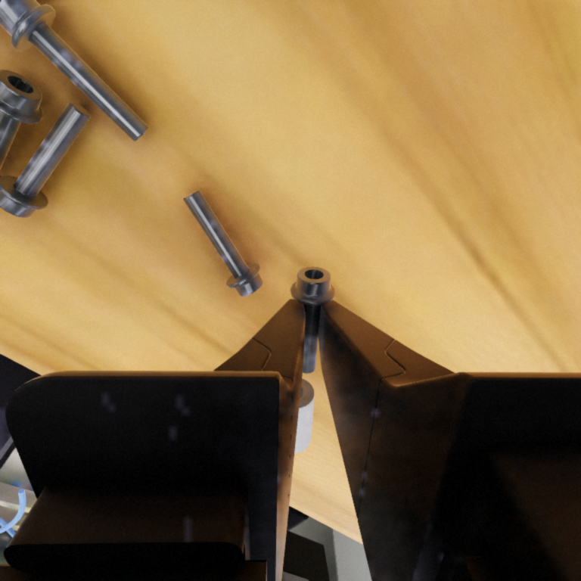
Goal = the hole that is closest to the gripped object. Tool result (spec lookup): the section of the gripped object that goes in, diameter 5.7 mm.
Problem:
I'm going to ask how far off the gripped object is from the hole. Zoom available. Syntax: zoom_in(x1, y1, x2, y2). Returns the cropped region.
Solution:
zoom_in(240, 280, 380, 420)
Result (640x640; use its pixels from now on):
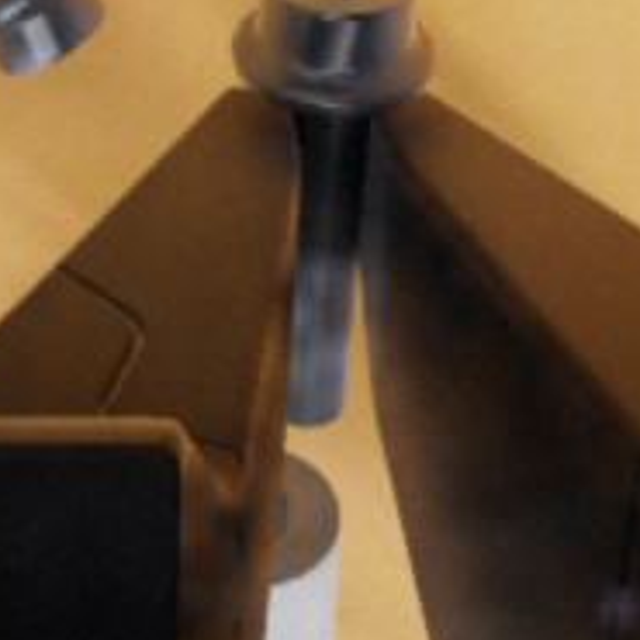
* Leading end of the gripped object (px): x=306, y=402
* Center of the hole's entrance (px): x=247, y=512
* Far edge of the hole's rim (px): x=249, y=478
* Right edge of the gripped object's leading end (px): x=345, y=405
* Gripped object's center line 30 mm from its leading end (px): x=332, y=61
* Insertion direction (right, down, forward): [-0.02, 0.84, 0.54]
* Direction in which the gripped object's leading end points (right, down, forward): [-0.03, 0.84, 0.54]
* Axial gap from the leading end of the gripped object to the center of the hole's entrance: 10.1 mm
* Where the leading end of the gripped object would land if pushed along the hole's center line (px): x=300, y=497
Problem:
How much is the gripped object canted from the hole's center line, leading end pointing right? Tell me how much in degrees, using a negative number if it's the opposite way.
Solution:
-1
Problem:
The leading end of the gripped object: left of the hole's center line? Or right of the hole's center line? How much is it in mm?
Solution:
Right, 4.0 mm
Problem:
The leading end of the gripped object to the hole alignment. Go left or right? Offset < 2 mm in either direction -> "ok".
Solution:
Left
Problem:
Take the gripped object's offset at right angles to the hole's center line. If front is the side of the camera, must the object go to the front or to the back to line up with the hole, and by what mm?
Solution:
To the front, 1.8 mm.
